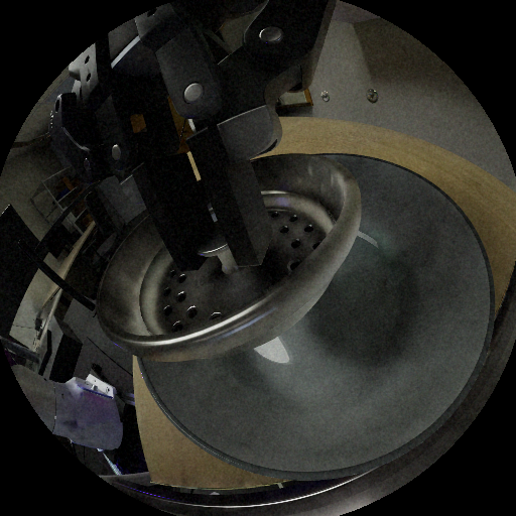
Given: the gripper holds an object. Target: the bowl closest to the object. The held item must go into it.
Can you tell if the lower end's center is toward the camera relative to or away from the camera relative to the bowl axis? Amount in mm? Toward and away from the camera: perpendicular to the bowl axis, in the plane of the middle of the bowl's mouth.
13.6 mm toward
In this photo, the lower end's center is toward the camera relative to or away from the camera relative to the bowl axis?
toward
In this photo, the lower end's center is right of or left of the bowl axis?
left
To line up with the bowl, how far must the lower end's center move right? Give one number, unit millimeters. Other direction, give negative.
27.0
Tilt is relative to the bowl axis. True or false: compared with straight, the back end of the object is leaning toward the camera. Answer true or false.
false
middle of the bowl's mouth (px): (295, 226)
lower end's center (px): (234, 264)
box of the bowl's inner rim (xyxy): [135, 154, 491, 473]
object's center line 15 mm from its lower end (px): (214, 230)
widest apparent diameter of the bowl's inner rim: 359 px
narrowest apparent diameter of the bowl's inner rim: 312 px
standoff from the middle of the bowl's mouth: 6.5 mm
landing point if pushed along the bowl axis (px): (241, 274)
